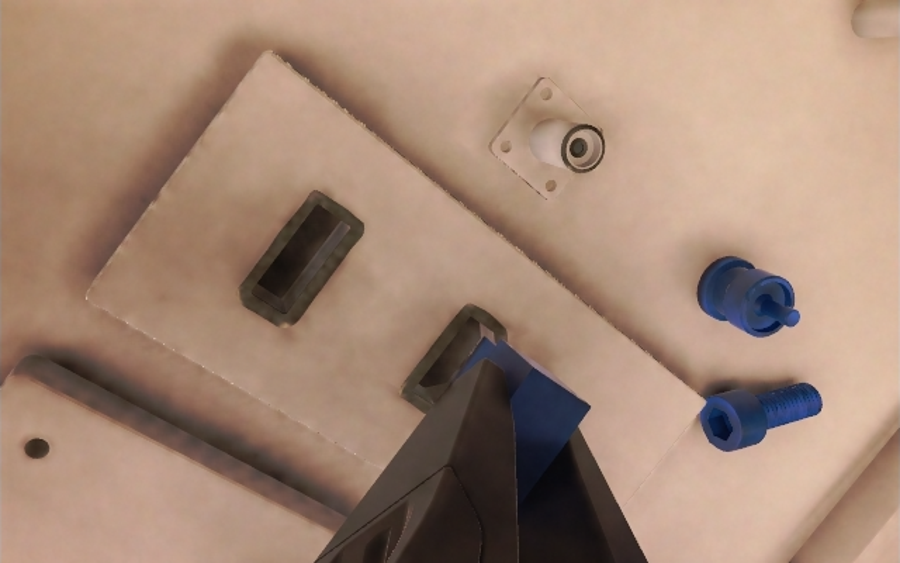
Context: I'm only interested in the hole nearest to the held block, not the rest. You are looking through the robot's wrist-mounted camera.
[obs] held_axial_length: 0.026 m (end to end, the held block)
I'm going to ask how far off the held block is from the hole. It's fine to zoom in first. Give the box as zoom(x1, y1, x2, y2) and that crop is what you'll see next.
zoom(330, 260, 610, 540)
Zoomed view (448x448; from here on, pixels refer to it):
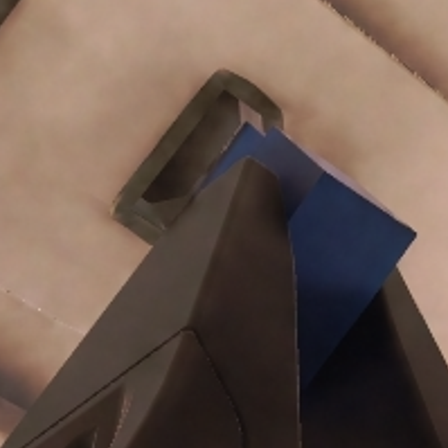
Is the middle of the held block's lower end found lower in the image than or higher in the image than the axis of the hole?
Lower
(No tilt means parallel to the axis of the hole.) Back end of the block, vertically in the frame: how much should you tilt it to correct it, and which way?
5°, down
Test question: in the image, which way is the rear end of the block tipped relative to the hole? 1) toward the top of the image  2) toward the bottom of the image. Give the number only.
1
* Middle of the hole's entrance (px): [207, 170]
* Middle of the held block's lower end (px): [231, 202]
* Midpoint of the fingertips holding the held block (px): [273, 226]
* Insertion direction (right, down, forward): [-0.28, -0.28, 0.92]
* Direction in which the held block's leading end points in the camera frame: [-0.24, -0.19, 0.95]
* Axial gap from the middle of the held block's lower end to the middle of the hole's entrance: 8.3 mm
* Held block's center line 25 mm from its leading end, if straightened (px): [315, 311]
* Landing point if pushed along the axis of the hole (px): [209, 174]
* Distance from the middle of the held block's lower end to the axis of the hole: 0.7 mm
